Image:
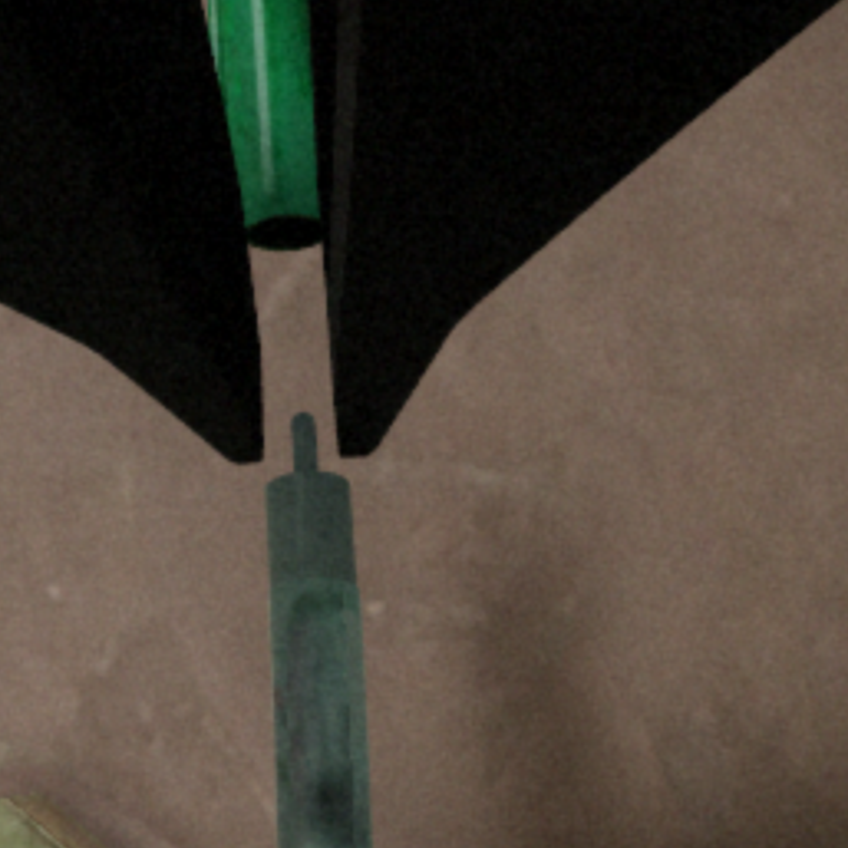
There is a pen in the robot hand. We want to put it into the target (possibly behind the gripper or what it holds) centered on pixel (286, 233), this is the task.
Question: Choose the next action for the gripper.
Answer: Swing the pen's tail end 11° further from the camera, pivoting on its leading end. Shift the pen 7.5 mm further from the camera. Then slide it straight in.
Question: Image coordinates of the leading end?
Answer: (302, 413)
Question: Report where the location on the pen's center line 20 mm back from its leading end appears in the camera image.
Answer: (315, 633)
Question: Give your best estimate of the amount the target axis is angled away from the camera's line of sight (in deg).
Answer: 64
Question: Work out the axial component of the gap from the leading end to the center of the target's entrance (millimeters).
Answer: 21.0
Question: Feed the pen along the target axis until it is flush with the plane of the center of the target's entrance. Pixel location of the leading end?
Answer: (286, 198)
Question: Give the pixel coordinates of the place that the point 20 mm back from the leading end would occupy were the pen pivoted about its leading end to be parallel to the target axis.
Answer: (316, 642)
